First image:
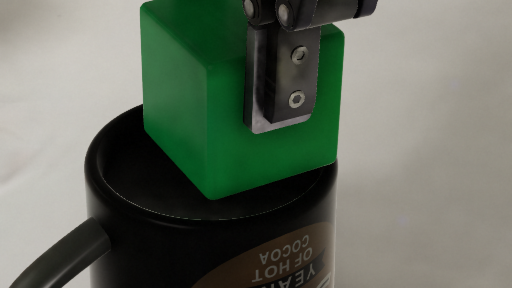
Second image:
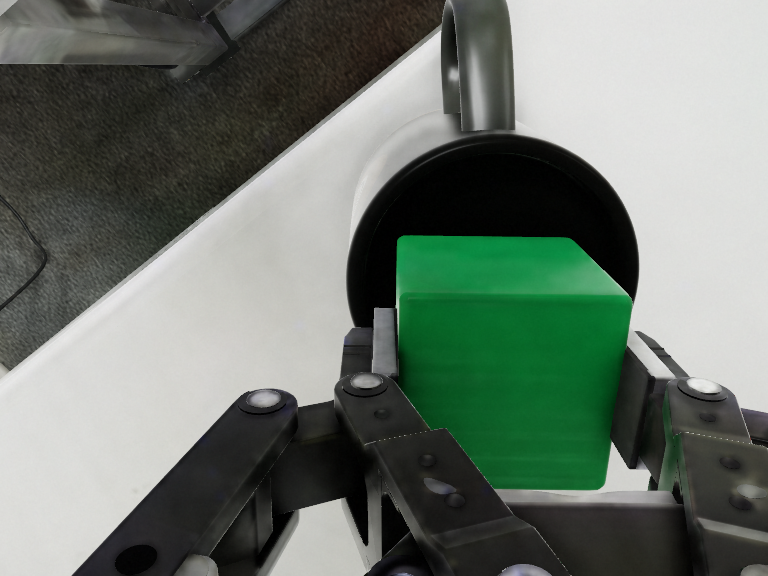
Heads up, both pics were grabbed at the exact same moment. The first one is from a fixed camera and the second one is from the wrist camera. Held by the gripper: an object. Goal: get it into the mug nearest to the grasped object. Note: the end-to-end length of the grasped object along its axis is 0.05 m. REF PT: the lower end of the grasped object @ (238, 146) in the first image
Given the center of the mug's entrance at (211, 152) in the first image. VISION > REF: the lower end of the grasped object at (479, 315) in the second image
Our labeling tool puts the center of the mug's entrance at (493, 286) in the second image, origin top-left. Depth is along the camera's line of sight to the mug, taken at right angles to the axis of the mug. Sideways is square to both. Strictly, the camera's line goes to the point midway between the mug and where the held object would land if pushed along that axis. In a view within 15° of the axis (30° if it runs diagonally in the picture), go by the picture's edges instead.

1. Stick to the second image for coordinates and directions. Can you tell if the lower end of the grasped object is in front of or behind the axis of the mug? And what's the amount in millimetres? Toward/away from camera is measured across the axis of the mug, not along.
6.1 mm behind
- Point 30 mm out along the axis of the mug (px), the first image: (210, 75)
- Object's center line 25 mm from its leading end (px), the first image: (239, 83)
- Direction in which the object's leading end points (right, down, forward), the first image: [-0.02, 0.84, 0.54]
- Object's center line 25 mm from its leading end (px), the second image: (492, 352)
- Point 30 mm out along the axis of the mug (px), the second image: (513, 326)
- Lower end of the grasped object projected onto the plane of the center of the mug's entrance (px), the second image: (478, 313)
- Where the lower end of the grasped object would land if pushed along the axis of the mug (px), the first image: (238, 151)
